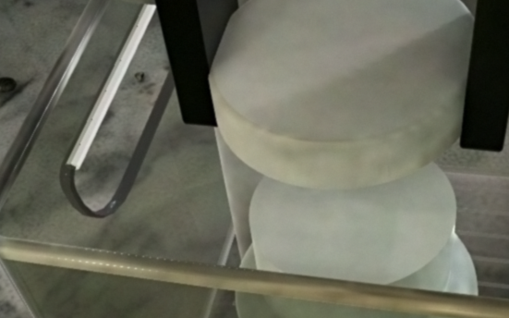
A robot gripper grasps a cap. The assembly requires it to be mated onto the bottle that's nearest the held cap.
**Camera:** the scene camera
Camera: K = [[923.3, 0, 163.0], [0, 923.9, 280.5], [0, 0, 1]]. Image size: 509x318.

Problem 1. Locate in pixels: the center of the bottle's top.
[350, 207]
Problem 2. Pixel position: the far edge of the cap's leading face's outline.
[338, 12]
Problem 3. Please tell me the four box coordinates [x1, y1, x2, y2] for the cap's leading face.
[215, 11, 476, 190]
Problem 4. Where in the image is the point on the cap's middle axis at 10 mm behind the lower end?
[340, 51]
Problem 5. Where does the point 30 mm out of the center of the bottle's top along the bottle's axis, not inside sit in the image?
[344, 93]
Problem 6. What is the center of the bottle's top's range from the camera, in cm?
18.8 cm
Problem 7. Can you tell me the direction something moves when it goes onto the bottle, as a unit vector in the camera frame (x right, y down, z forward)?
[0.19, 0.60, 0.78]
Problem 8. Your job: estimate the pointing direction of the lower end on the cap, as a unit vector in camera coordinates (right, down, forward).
[0.19, 0.59, 0.78]
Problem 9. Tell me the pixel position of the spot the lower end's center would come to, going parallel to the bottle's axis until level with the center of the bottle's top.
[347, 187]
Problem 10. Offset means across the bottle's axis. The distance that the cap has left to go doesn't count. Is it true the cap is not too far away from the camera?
No
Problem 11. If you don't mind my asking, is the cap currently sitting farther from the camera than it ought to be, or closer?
farther
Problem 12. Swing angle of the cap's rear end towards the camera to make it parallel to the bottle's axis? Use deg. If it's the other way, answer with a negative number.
0
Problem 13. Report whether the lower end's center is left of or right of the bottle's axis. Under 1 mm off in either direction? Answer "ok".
ok
